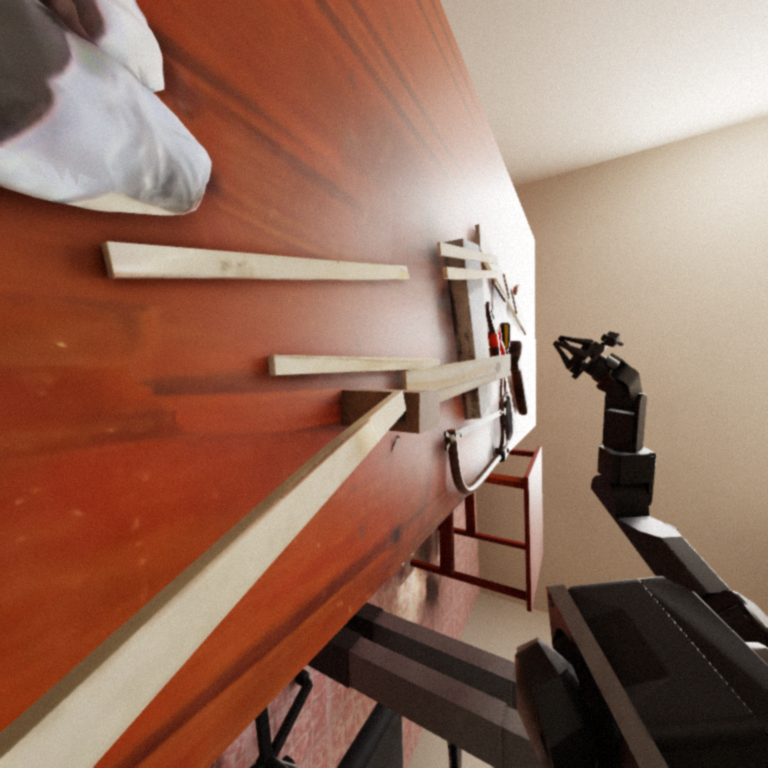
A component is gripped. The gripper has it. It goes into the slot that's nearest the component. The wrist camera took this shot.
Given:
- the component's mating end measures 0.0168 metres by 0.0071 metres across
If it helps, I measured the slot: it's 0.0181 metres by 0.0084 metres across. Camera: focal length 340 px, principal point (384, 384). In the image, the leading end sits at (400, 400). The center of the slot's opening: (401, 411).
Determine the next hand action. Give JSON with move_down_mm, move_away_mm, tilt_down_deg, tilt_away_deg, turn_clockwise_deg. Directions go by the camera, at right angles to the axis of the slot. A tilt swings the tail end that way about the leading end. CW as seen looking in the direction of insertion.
{"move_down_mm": 8.5, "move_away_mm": 9.3, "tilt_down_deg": -16, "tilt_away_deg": 6, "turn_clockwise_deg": 4}

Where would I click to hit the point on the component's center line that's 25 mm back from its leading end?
(389, 411)

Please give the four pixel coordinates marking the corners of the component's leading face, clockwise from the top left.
(395, 389), (403, 389), (406, 410), (398, 410)

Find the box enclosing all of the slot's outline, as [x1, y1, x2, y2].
[396, 399, 405, 422]

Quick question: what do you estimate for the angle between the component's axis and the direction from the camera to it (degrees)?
27.1

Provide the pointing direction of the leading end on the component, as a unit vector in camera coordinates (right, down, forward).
[0.37, -0.28, 0.89]

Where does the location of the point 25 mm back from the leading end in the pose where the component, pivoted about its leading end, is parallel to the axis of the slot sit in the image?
(383, 402)

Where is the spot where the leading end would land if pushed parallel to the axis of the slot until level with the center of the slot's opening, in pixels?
(409, 398)
